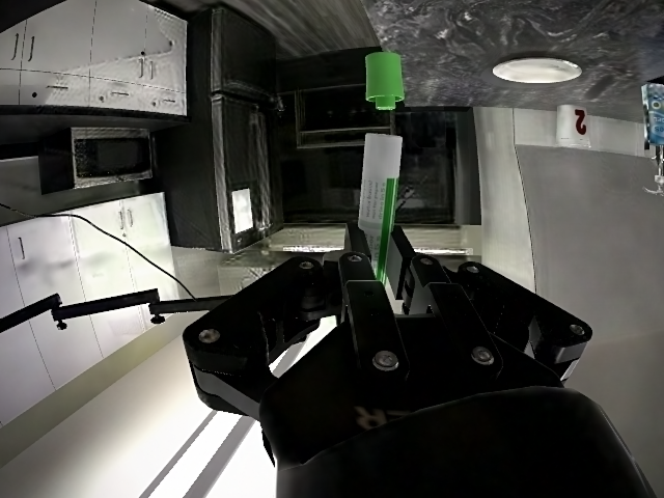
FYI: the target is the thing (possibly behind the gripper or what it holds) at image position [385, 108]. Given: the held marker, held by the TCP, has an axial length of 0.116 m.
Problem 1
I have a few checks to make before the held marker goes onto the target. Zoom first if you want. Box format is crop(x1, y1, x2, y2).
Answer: crop(310, 80, 460, 230)
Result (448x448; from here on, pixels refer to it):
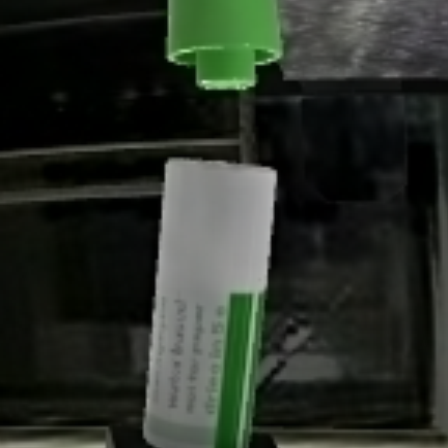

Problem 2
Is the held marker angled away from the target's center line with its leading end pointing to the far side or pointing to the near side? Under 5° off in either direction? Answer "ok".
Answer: Near side

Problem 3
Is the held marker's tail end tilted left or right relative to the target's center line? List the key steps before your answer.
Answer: Leading end at x=221, y=163
30 mm back along its center line: x=205, y=351
If it were straight, that would be at x=227, y=355
The difference has a component of 22.4 px left
At about 6.38 px/mm, that's 22.4 / 6.38 = 3.5 mm
Its tail end leans asin(3.5 / 30) = 7° that way, so its leading end points right
Answer: Left

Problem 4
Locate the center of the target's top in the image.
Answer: x=226, y=85

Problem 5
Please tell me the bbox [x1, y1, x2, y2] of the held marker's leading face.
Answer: [166, 158, 276, 168]

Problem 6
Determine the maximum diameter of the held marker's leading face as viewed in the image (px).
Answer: 111 px

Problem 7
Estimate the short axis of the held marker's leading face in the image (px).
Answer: 3 px

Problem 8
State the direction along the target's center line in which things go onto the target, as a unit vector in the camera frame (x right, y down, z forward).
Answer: [-0.04, -0.97, -0.24]
